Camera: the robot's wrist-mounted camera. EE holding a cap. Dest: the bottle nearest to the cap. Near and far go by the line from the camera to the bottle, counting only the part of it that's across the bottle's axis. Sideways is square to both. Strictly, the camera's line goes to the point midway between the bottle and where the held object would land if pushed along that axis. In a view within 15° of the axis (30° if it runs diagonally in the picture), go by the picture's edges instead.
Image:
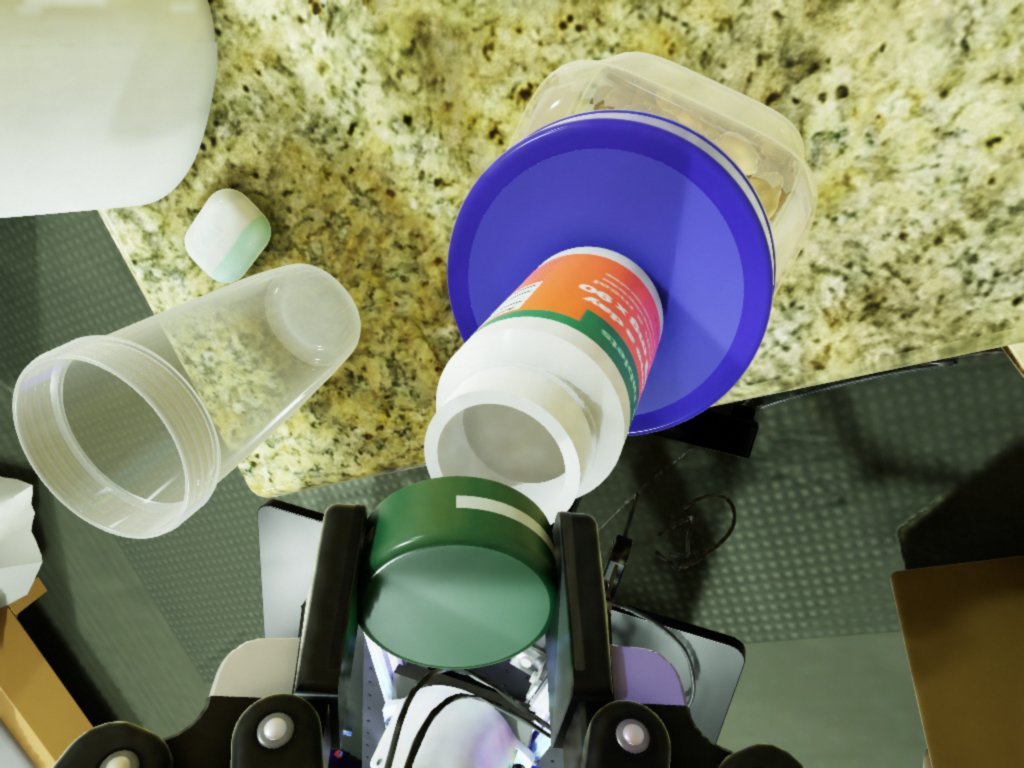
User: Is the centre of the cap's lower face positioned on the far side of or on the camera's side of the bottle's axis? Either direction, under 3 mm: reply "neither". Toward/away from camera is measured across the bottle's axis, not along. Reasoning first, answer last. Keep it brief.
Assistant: Leading end at [457, 548], bottle at [499, 464]
Gap along the axis ≈ 28.2 mm
Pushed straight on, it lands at [501, 475]
Its miss has a component of 8.4 px away from the camera
Scale that way ≈ 3.51 px/mm
Offset = 8.4 / 3.51 = 2.4 mm
Answer: neither
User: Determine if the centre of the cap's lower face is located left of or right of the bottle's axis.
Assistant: right
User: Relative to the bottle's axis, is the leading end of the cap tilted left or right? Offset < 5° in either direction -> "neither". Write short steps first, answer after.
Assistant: Leading end at [457, 548]
10 mm back along its center line: [457, 587]
If it were straight, that would be at [438, 579]
The difference has a component of 19.9 px right
At about 5.33 px/mm, that's 19.9 / 5.33 = 3.7 mm
Its back end leans asin(3.7 / 10) = 22° that way, so its leading end points left
Answer: left
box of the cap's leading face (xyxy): [361, 476, 553, 610]
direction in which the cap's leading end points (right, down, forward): [-0.05, -0.57, 0.82]
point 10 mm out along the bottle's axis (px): [485, 487]
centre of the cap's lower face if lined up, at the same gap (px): [455, 536]
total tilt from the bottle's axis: 22°
